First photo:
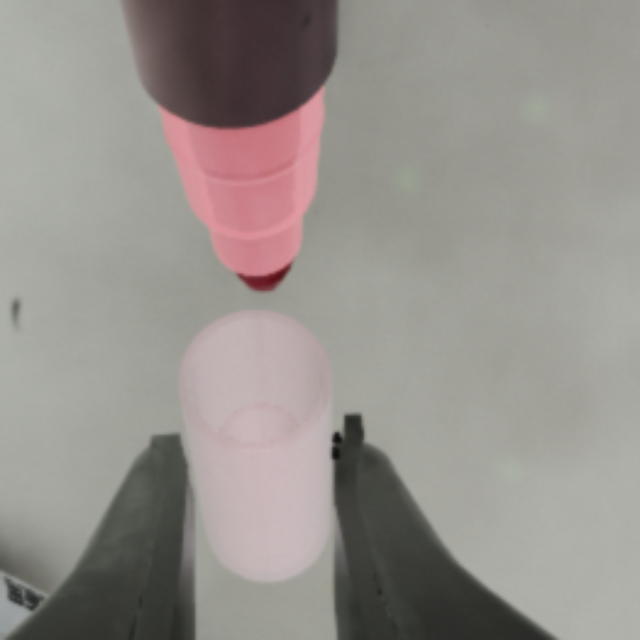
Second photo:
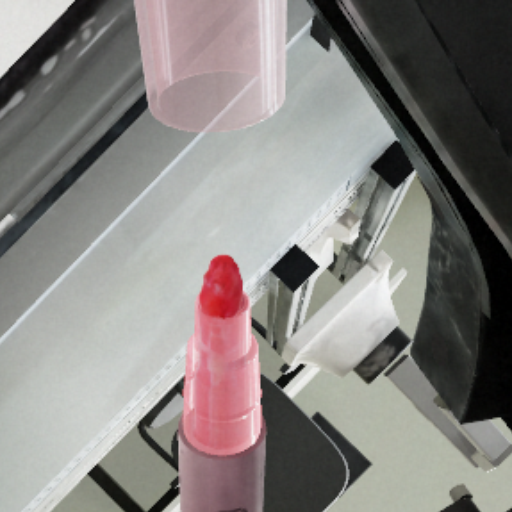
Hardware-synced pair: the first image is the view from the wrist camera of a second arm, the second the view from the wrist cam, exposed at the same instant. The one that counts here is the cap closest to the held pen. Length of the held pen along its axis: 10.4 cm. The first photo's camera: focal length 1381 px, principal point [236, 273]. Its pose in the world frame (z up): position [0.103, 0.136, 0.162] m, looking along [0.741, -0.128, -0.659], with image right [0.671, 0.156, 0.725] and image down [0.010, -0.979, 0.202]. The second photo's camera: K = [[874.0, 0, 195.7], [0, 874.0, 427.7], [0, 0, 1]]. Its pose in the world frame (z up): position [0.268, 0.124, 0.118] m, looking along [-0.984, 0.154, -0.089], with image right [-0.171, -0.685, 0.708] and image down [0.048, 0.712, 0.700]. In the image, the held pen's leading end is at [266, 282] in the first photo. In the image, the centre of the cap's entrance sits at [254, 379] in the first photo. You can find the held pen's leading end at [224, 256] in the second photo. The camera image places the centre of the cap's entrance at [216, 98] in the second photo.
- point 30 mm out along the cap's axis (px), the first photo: [237, 196]
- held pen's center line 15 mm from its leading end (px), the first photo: [253, 163]
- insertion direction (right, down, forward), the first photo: [0.05, 0.45, 0.89]
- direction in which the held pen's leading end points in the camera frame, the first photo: [0.07, 0.49, 0.87]
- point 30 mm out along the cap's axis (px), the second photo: [231, 344]
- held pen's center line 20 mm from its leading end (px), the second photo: [223, 392]
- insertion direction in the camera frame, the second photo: [-0.08, -0.68, -0.73]
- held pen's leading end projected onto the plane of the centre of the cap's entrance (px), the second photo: [214, 107]
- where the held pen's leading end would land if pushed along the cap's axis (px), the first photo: [272, 371]
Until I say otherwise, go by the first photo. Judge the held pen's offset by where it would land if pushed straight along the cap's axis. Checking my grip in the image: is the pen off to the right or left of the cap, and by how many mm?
Right, 1.4 mm
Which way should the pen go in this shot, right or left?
It should go left.
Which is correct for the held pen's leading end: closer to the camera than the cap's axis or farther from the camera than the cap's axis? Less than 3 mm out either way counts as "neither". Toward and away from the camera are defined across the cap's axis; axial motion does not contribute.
neither
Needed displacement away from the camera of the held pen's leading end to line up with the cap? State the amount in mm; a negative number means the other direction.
-0.6
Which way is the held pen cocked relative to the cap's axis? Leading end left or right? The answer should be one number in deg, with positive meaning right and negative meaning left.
1
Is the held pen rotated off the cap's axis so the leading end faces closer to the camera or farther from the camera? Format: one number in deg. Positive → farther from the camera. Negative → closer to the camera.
-3
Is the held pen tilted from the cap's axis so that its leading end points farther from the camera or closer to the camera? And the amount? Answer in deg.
3 degrees closer
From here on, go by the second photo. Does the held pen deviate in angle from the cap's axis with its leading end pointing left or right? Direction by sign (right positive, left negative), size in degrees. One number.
3
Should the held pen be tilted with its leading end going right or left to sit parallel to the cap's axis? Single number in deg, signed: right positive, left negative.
-3
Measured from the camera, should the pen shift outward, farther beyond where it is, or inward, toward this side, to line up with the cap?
Outward
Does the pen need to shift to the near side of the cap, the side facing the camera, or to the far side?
far
